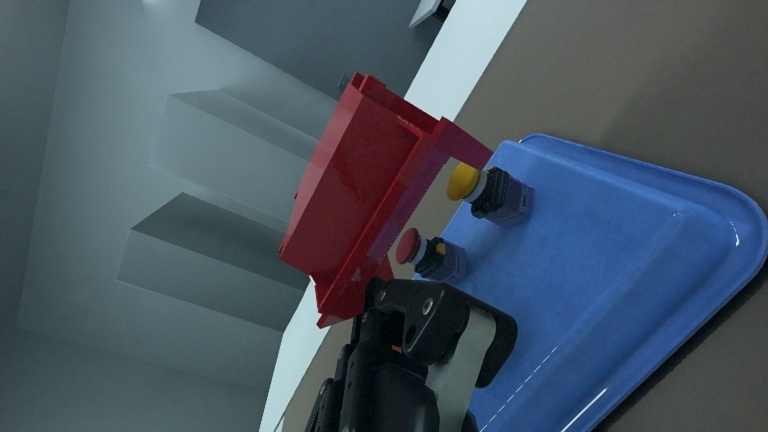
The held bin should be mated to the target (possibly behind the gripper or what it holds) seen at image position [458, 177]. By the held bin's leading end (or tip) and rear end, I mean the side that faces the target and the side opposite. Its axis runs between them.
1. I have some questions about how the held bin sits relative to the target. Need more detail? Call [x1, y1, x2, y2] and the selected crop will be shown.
[250, 60, 530, 340]
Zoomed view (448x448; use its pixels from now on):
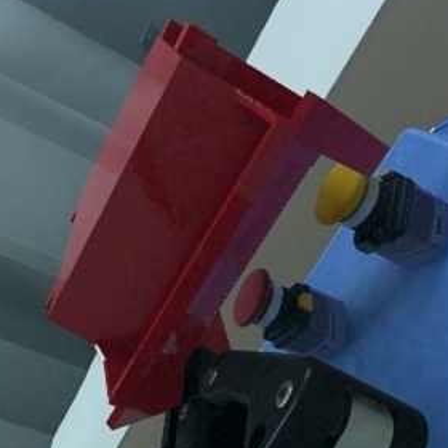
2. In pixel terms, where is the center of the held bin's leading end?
[257, 213]
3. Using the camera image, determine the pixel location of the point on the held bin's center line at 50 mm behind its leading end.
[166, 166]
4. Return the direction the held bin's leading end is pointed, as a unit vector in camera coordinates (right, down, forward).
[0.86, 0.40, 0.33]
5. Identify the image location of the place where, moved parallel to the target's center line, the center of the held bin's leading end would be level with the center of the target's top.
[320, 244]
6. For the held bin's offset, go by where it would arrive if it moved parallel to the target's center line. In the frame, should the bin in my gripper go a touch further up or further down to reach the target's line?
up
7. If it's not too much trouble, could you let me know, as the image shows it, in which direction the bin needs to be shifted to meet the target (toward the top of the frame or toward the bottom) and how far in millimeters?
Toward the top of the frame, 28.6 mm
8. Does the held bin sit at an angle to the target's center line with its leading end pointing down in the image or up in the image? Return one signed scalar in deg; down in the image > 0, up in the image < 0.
1
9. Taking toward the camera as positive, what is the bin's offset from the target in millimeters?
18.5 mm
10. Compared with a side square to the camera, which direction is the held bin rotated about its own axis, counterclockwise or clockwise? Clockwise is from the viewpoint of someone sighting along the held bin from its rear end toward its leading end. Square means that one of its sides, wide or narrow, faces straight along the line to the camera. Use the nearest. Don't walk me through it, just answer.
Clockwise
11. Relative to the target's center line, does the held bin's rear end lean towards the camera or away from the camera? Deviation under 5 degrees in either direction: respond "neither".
neither
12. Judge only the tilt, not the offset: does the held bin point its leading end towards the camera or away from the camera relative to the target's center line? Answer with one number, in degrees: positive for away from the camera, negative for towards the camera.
3
